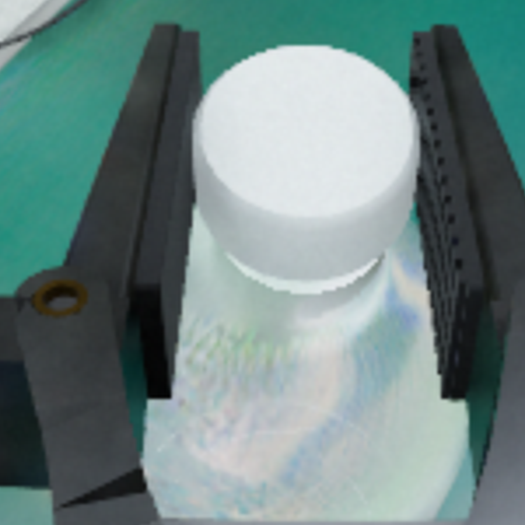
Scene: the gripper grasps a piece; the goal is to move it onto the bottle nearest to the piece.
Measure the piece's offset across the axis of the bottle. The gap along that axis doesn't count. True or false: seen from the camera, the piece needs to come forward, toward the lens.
False
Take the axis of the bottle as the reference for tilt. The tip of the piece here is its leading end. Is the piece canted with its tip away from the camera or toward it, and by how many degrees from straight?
Tip away from the camera, 4°
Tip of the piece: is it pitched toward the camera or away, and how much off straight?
Away, 4°
